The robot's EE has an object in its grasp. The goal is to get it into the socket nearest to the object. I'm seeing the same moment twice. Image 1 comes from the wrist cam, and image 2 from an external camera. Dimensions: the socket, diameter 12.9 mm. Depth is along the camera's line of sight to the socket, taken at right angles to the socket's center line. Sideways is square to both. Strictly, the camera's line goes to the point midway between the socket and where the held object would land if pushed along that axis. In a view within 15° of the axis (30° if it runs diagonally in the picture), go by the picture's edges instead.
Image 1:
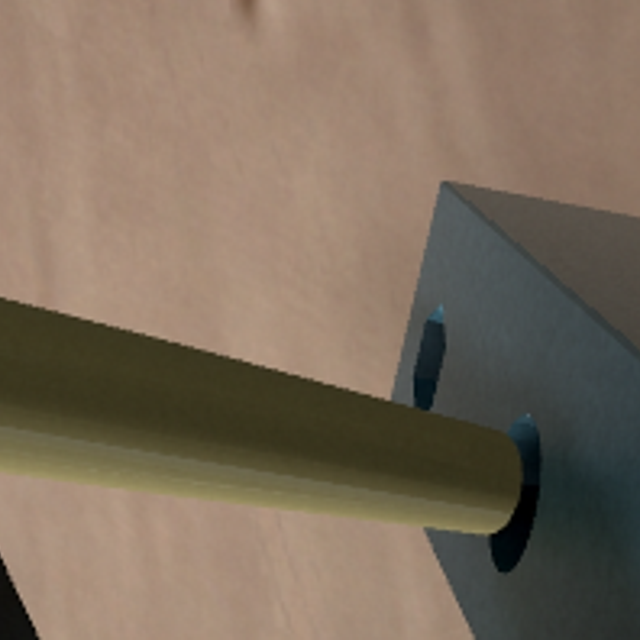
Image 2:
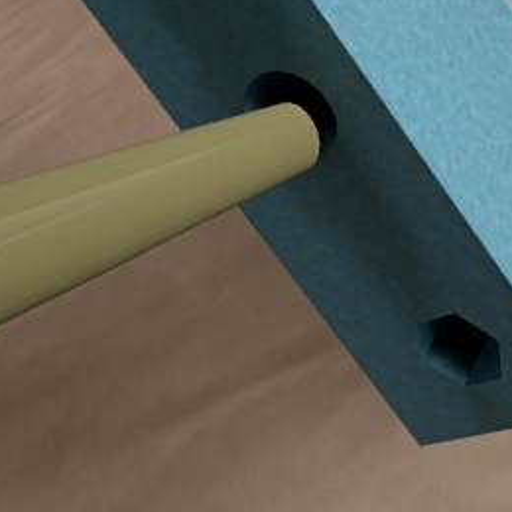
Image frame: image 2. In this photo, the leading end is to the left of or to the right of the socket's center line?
right

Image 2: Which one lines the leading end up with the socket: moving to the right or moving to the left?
left
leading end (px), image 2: [293, 136]

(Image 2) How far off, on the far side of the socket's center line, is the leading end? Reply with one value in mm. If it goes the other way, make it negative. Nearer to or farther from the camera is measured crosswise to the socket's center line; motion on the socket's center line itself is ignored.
0

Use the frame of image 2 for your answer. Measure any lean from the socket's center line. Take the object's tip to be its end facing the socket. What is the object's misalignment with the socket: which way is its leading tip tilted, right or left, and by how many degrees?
Right, 20 degrees
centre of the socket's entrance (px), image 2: [289, 117]
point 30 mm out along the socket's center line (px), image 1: [149, 422]
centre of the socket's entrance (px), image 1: [514, 493]
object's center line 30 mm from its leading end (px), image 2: [82, 219]
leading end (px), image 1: [489, 481]
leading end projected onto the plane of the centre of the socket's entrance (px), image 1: [508, 485]
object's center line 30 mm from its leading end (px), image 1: [160, 417]
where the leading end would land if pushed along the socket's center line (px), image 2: [299, 130]
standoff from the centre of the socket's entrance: 2 mm
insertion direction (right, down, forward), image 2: [0.39, -0.49, 0.78]
